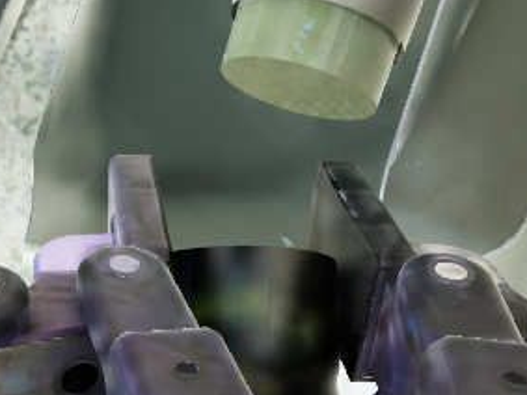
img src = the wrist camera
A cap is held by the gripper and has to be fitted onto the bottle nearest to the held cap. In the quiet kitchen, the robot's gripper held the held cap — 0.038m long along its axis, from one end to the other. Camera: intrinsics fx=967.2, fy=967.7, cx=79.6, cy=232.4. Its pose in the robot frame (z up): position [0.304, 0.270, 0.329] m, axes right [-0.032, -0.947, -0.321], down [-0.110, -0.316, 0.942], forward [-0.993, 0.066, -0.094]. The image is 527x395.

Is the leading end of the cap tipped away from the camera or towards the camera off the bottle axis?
Away

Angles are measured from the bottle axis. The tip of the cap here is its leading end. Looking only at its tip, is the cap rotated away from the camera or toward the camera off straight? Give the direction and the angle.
Away from the camera, 5°

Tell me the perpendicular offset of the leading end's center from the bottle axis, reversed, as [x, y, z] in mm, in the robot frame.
[-5.4, -0.6, 0.0]

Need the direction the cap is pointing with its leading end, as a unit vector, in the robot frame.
[-0.11, 0.30, -0.95]

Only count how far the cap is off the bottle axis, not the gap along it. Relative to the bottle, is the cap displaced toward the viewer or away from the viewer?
Toward the viewer

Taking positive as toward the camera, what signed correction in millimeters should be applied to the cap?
-5.4 mm

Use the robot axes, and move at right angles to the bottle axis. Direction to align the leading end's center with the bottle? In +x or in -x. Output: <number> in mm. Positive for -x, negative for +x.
5.4

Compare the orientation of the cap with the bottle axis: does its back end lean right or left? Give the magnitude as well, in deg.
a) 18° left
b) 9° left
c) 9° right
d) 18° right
d

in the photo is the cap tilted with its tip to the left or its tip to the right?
left

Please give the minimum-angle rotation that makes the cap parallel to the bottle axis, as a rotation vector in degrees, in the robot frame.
[-17, -7, 0]
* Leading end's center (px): [239, 265]
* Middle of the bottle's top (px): [296, 89]
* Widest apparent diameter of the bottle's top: 162 px
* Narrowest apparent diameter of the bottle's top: 48 px
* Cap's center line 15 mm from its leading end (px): [240, 357]
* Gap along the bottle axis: 32.4 mm
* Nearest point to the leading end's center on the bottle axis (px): [239, 268]
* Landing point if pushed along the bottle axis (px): [299, 80]
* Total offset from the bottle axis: 5.4 mm
